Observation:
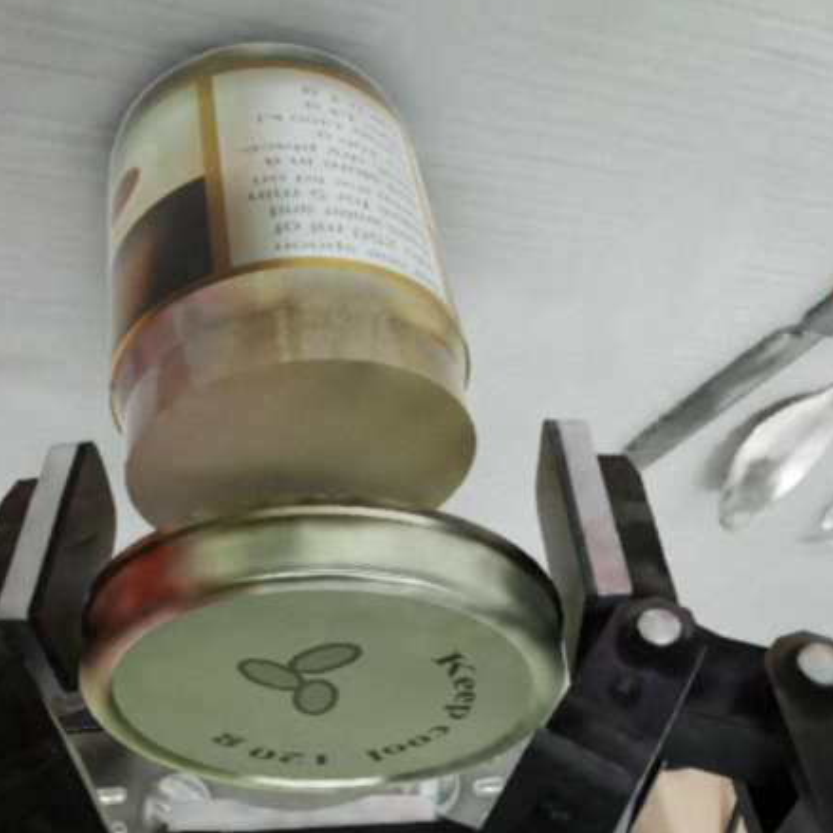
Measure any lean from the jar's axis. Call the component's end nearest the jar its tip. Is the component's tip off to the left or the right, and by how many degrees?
The right, 7°
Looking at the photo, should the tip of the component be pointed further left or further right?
It should be pointed further left.
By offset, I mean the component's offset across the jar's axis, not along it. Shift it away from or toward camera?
Away
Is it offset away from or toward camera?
Toward
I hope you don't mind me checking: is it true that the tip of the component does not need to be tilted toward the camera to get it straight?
No
